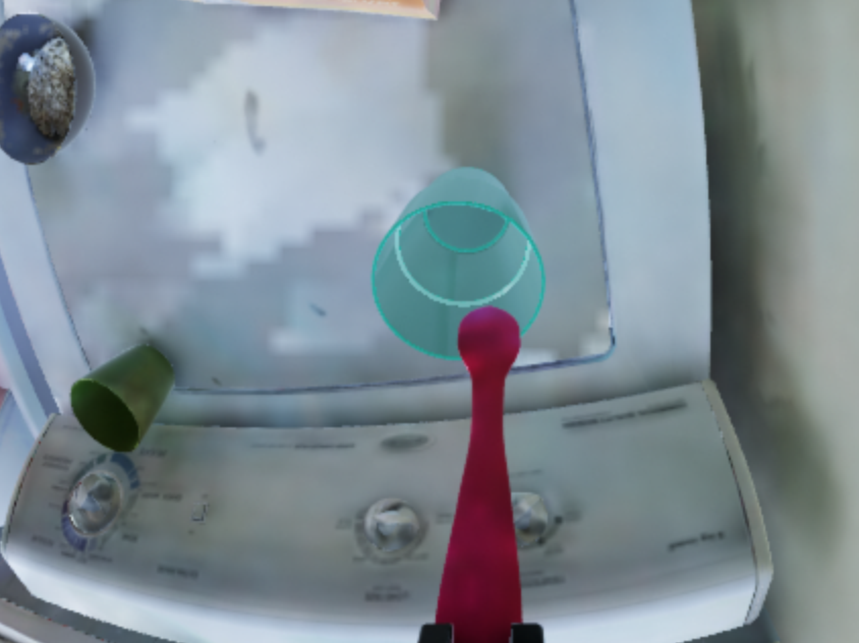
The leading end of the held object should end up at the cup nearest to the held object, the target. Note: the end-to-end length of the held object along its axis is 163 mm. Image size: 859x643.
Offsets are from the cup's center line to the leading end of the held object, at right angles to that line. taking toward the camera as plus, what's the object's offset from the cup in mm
+5 mm
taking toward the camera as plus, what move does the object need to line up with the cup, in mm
-5 mm
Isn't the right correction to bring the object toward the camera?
No
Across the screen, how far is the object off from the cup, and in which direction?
15 mm to the right
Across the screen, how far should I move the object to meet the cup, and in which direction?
15 mm to the left
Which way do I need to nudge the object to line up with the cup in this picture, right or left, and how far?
Left, 15 mm
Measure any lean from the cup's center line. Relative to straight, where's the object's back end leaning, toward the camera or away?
It's leaning away from the camera.
